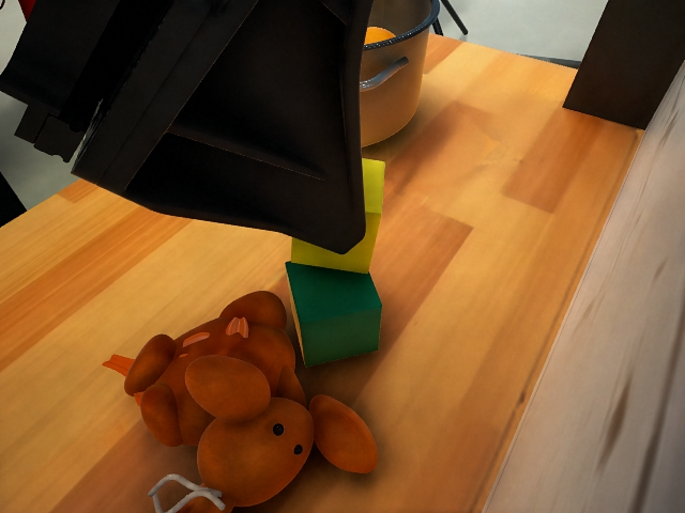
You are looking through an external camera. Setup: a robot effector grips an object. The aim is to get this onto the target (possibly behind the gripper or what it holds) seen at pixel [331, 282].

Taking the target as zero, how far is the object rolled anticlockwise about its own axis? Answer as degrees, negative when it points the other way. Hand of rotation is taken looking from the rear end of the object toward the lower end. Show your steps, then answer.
Across its lower end, its midline runs from (296, 235) to (370, 246)
Matched to the target, that would run from (297, 244) to (368, 237)
So it's rolled about 20° clockwise
Final answer: -20

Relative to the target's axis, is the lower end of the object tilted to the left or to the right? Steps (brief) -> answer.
Lower end at (333, 240)
10 mm back along its center line: (336, 221)
If it were straight, that would be at (333, 221)
The difference has a component of 3.3 px to the right
At about 2.74 px/mm, that's 3.3 / 2.74 = 1.2 mm
Its rear end leans asin(1.2 / 10) = 7° that way, so its lower end points to the left
Final answer: Left

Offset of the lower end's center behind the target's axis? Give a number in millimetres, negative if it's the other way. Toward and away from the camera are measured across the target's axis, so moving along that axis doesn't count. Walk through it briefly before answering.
Lower end at (333, 240), target at (331, 282)
Gap along the axis ≈ 3.1 mm
Pushed straight on, it lands at (333, 246)
Its miss has a component of 35.9 px away from the viewer
Scale that way ≈ 2.0 px/mm
Offset = 35.9 / 2.0 = 18.0 mm
Final answer: +18.0

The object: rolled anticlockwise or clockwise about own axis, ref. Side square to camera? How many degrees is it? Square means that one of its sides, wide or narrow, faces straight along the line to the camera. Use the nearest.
Clockwise, 1°
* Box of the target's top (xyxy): [284, 246, 383, 324]
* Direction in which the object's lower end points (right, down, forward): [-0.11, 0.68, 0.72]
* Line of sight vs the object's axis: 46°
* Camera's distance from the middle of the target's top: 17.2 cm
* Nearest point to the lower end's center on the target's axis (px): (331, 276)
